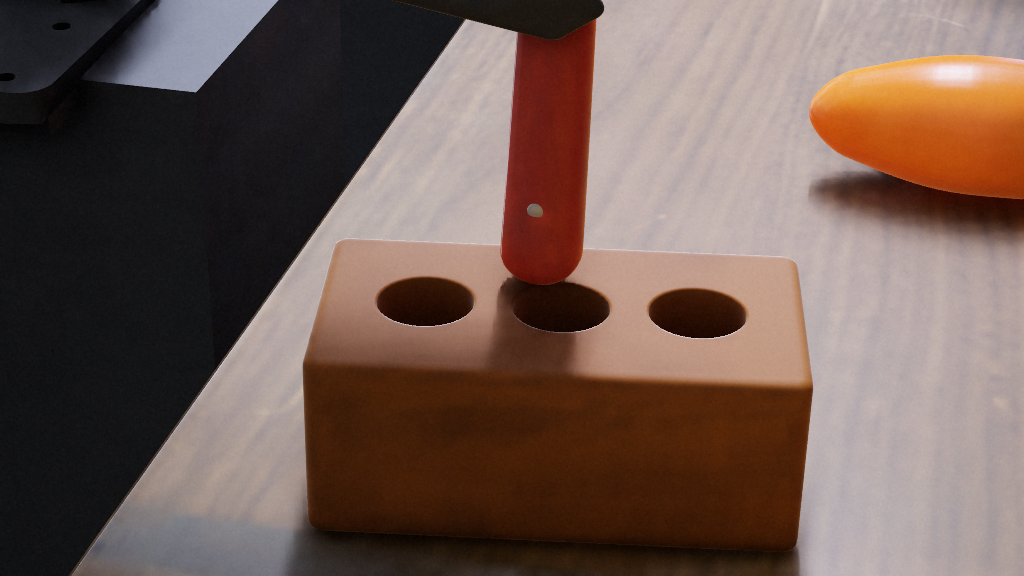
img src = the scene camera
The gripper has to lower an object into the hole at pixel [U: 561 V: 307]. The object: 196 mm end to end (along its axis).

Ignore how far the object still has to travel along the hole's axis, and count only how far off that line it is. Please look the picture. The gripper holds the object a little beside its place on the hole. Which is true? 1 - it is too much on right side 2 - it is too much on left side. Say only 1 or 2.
2
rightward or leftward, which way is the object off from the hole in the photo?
leftward
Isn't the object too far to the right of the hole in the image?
No
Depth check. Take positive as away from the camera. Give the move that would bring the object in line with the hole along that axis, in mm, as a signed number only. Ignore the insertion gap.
-9.9
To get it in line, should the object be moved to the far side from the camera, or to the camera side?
To the camera side, 9.9 mm.
